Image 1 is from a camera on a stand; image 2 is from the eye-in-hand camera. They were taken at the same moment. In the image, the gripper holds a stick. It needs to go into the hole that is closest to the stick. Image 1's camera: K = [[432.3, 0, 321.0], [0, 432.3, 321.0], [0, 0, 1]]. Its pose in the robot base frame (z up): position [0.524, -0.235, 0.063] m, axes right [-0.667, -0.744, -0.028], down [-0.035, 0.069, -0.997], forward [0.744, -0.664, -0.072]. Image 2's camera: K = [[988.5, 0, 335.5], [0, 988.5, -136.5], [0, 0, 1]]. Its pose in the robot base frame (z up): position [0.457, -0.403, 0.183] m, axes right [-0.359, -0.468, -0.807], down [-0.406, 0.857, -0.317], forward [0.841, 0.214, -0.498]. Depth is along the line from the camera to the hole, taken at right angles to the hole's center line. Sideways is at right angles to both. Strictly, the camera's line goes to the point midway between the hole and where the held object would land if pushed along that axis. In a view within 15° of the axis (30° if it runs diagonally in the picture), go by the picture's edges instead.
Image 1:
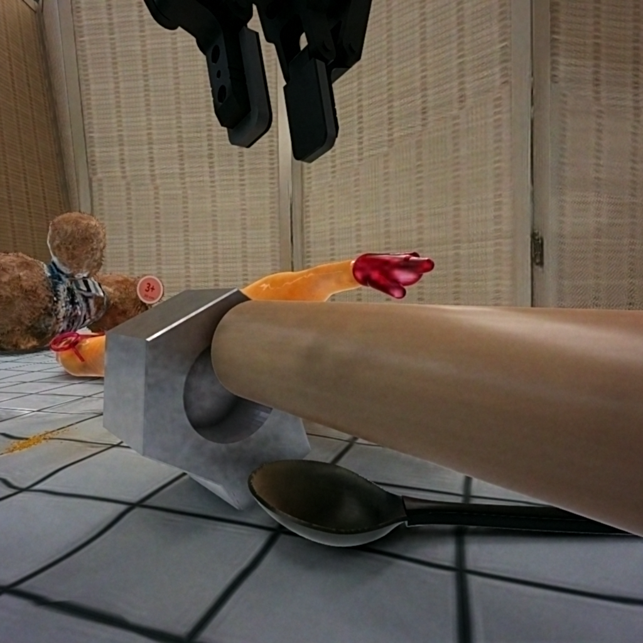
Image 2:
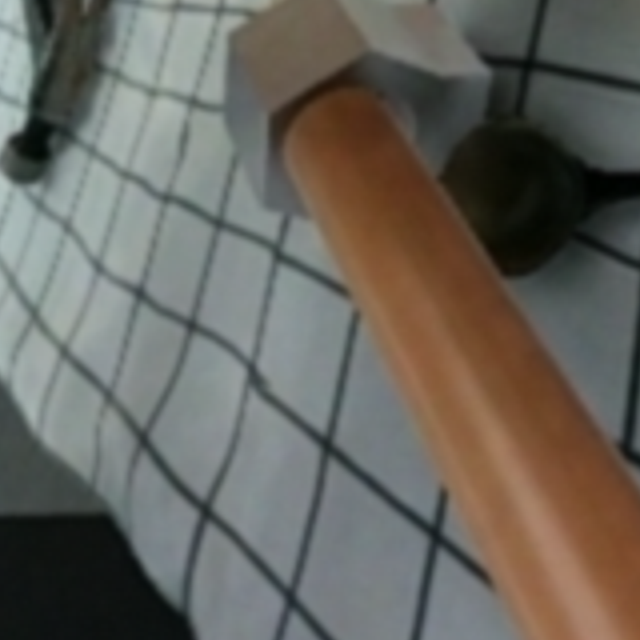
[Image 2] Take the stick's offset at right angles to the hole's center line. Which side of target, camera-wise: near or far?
Near.
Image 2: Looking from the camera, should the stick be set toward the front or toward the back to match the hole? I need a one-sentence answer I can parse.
It should be set toward the back.
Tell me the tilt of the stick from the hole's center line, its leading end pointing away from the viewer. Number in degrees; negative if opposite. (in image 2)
-0.9
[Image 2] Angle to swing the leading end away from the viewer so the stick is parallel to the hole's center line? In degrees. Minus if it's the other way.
0.9
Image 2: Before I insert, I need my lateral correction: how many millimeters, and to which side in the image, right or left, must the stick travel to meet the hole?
3.6 mm, right
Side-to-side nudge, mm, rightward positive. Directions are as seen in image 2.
3.6 mm
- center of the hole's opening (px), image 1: (234, 389)
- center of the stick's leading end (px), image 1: (253, 348)
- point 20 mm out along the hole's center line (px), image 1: (276, 401)
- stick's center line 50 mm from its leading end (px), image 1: (397, 374)
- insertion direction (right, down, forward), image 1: [-0.67, -0.04, 0.74]
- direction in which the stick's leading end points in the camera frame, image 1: [-0.66, -0.05, 0.75]
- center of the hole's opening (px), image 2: (360, 144)
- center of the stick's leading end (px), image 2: (336, 133)
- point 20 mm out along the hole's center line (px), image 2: (393, 201)
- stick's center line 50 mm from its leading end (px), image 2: (432, 300)
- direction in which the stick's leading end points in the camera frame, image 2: [-0.37, -0.41, 0.83]
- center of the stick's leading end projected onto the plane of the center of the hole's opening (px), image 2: (329, 122)
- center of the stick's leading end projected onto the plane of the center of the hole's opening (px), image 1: (245, 347)
